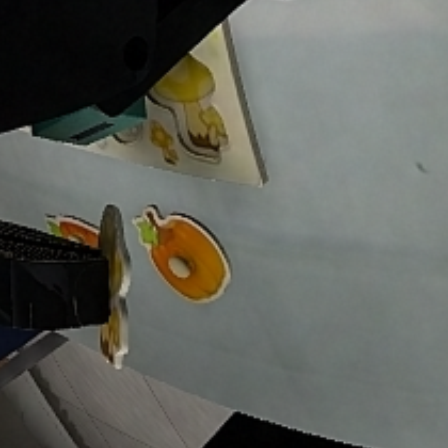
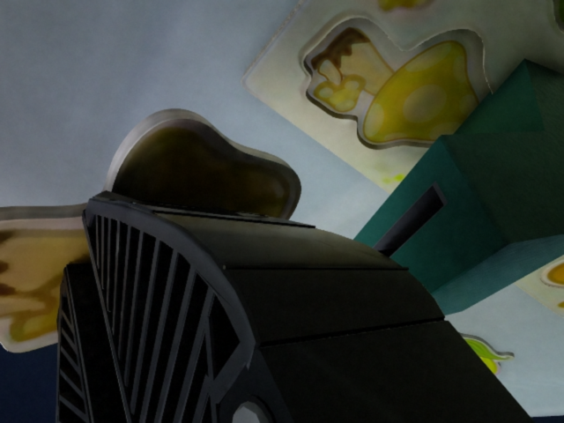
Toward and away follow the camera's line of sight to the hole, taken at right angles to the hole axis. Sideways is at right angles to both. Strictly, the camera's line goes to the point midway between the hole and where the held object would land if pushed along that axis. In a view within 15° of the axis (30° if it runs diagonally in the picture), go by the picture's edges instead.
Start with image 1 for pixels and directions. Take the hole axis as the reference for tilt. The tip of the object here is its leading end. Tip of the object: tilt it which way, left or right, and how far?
8° to the left

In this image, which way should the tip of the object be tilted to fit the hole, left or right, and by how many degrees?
Left, 8 degrees

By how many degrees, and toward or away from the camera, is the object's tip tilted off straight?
13 degrees, away from the camera.

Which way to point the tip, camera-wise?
Toward the camera.

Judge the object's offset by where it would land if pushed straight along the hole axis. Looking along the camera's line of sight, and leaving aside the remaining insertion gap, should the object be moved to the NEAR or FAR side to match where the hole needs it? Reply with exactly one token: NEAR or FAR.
NEAR

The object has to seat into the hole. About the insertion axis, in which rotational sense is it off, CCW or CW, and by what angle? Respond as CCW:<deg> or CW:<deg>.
CCW:12

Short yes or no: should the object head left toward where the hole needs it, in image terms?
Yes
